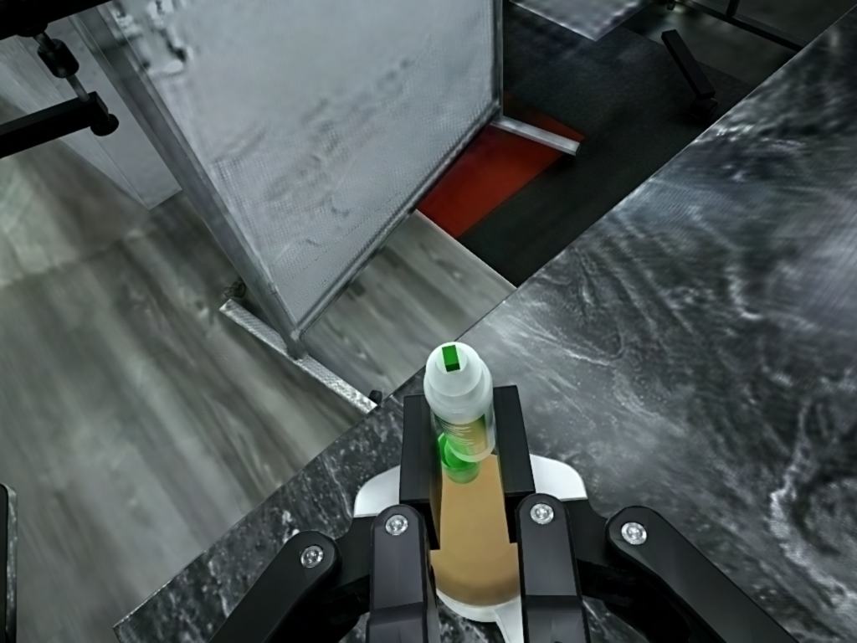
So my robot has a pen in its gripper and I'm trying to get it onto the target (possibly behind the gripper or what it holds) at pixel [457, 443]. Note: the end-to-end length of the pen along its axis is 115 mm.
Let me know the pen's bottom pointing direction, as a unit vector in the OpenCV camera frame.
[0.11, 0.33, 0.94]
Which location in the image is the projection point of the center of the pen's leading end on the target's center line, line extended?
(456, 440)
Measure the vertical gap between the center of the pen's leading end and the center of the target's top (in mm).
3 mm
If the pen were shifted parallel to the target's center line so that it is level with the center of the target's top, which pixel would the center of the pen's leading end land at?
(472, 441)
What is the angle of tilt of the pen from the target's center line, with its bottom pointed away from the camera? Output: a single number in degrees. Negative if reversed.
+12
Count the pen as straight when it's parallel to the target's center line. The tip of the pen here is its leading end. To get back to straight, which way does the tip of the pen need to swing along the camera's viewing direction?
Toward the camera
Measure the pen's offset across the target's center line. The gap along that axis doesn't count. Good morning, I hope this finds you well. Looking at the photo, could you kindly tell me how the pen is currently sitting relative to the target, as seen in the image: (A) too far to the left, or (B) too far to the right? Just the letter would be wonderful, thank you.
B
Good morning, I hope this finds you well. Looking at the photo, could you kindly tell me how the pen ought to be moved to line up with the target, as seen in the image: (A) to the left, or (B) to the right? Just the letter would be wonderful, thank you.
A
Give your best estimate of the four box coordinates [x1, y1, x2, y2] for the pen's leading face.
[447, 414, 495, 462]
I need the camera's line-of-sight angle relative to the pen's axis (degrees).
8 degrees
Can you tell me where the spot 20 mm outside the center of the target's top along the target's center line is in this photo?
(452, 424)
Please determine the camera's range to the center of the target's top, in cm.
23.0 cm
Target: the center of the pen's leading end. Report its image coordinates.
(471, 437)
